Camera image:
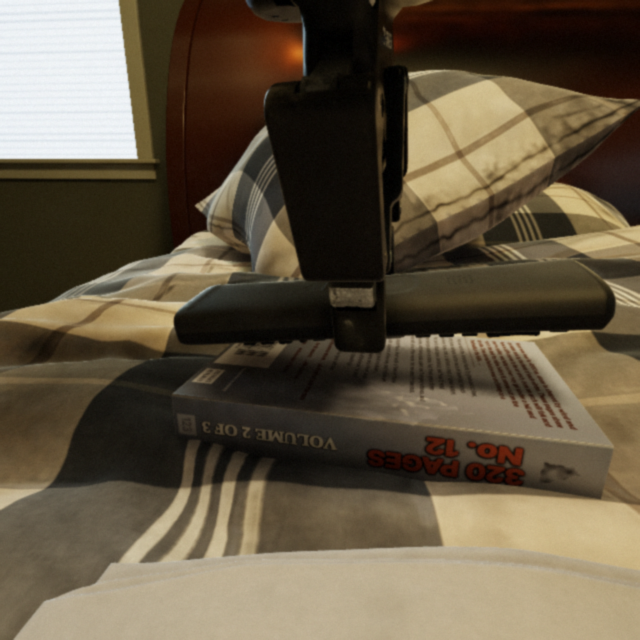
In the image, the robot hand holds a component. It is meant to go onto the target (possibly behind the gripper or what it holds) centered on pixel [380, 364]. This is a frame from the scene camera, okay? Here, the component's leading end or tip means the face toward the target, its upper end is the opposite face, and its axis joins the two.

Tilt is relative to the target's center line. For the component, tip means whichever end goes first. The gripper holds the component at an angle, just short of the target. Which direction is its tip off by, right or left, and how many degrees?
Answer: Right, 8 degrees
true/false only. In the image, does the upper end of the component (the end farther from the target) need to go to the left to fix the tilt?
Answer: false
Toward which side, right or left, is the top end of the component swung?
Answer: left
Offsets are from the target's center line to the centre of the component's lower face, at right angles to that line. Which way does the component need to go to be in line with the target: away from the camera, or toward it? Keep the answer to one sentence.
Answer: It needs to go away from the camera.
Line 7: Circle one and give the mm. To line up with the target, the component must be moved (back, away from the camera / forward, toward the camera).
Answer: Back, away from the camera, 2.2 mm
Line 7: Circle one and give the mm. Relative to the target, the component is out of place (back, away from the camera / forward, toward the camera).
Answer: Forward, toward the camera, 2.2 mm
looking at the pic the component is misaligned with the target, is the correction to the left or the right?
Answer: to the left
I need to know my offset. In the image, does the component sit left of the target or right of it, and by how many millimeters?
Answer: Right of it, 1.2 mm
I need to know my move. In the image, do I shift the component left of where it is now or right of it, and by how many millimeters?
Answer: Left of it, 1.2 mm
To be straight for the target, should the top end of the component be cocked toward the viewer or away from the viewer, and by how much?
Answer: Away from the viewer, 5°
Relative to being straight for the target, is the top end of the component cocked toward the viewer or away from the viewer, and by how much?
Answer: Toward the viewer, 5°
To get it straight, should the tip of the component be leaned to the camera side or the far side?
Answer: Lean it 5° to the camera side.
